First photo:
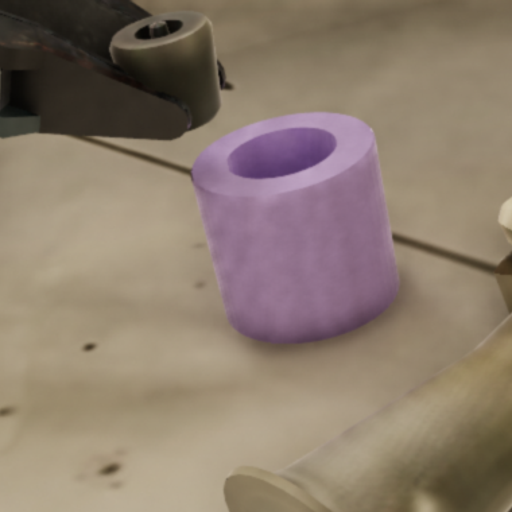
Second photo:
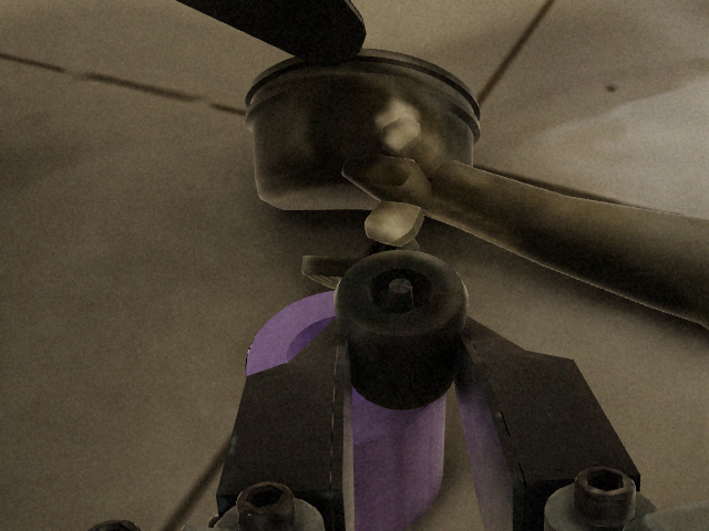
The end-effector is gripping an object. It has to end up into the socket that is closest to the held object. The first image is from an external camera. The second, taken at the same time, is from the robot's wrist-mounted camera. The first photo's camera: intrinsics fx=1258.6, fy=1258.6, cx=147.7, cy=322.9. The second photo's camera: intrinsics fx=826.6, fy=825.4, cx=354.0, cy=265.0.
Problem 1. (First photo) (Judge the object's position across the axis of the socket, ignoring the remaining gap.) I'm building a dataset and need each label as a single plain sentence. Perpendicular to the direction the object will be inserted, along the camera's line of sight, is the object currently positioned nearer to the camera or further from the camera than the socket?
It is positioned nearer to the camera.
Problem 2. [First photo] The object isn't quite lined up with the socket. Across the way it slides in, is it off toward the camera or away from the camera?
toward
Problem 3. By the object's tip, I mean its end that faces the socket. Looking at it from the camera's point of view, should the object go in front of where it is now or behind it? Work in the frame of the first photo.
behind
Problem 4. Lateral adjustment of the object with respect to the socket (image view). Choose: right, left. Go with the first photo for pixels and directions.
Right
